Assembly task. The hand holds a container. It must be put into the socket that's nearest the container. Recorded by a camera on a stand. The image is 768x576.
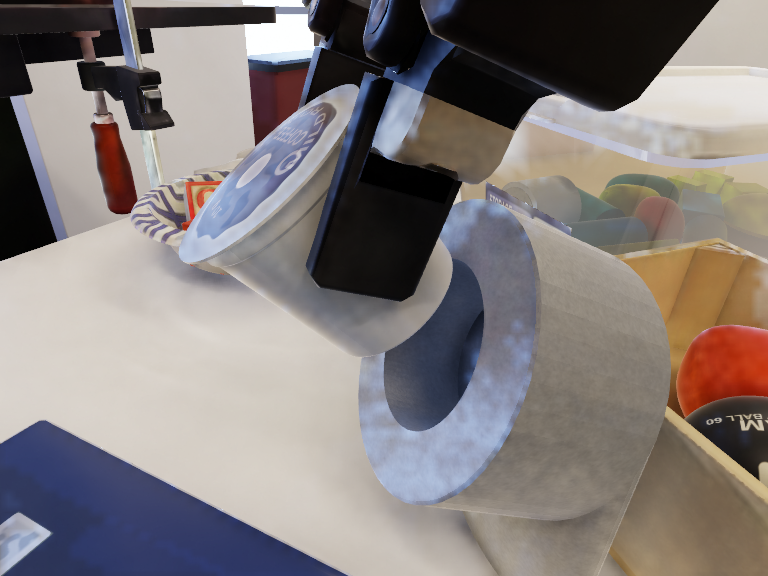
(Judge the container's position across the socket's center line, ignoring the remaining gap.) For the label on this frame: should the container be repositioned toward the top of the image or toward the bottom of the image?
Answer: Bottom
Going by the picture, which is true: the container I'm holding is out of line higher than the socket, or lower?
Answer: higher
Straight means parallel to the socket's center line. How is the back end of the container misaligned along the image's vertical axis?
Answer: Tilted up
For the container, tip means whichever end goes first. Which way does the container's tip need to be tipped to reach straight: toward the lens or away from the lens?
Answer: Toward the lens, by 11.5°.
